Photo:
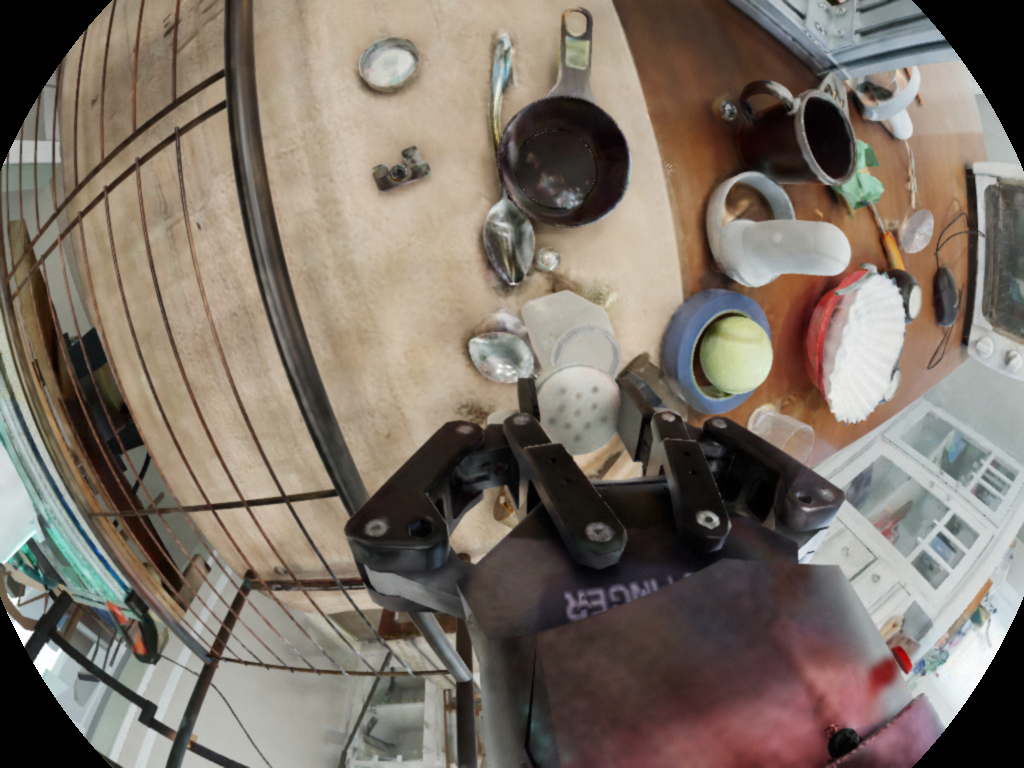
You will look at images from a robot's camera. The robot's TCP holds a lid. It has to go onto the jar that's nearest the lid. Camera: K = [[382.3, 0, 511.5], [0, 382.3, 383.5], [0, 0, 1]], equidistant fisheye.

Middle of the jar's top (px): x=590, y=362
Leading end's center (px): x=571, y=403
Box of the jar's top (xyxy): [557, 328, 621, 393]
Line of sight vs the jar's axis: 24.7°
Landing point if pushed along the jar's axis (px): x=560, y=385
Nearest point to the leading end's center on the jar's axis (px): x=604, y=378
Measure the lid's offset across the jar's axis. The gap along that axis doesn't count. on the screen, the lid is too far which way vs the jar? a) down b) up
a
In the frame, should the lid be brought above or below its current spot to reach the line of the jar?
Above
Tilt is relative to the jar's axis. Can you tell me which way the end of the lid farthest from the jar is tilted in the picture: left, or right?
Left
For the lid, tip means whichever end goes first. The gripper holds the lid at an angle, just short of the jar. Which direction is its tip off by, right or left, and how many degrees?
Right, 3.0 degrees
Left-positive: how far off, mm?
15 mm
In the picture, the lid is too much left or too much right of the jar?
Too much left
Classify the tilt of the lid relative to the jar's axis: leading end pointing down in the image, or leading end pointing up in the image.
Down
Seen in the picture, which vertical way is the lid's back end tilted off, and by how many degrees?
Up, 12.2°
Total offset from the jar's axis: 19 mm
